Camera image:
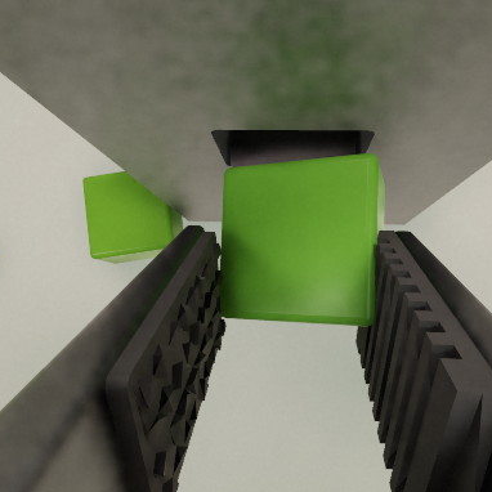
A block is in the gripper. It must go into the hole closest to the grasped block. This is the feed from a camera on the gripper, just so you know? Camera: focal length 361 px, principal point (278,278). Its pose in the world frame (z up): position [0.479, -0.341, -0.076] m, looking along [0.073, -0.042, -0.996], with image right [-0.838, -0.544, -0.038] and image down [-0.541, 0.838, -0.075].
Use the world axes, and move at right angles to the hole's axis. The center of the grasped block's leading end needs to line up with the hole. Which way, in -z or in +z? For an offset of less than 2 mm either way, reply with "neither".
neither
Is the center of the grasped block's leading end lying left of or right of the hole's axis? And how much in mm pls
Right, 3.0 mm
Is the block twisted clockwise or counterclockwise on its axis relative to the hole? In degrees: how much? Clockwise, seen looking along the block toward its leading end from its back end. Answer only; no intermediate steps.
Counterclockwise, 18 deg
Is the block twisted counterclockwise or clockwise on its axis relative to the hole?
Counterclockwise
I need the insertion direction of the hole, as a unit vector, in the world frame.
[0.52, -0.85, 0.00]
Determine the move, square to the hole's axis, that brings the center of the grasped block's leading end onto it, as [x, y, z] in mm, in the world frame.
[2.5, 1.5, -0.6]
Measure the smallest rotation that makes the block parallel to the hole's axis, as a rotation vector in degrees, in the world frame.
[1, 1, 0]
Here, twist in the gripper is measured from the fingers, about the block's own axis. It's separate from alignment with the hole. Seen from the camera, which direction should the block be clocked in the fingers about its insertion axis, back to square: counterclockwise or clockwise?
clockwise
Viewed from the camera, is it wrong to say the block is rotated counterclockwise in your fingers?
No
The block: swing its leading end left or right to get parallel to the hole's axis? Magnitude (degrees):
0 deg
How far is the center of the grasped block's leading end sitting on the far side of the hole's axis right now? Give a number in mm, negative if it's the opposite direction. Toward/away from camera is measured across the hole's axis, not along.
-0.6
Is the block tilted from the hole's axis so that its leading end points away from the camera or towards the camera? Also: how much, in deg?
Towards, 1 deg
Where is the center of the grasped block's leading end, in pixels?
(306,173)
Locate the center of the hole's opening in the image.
(292,151)
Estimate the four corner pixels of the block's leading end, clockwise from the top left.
(221,166), (378,149), (385,180), (257,190)
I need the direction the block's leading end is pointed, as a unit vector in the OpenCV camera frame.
[0.03, -1.00, 0.05]
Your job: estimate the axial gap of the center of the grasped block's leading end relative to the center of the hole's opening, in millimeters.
4.9 mm
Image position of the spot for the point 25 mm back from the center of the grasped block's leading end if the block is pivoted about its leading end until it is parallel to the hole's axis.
(303,300)
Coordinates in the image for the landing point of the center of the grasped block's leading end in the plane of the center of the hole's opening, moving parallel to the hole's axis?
(307,149)
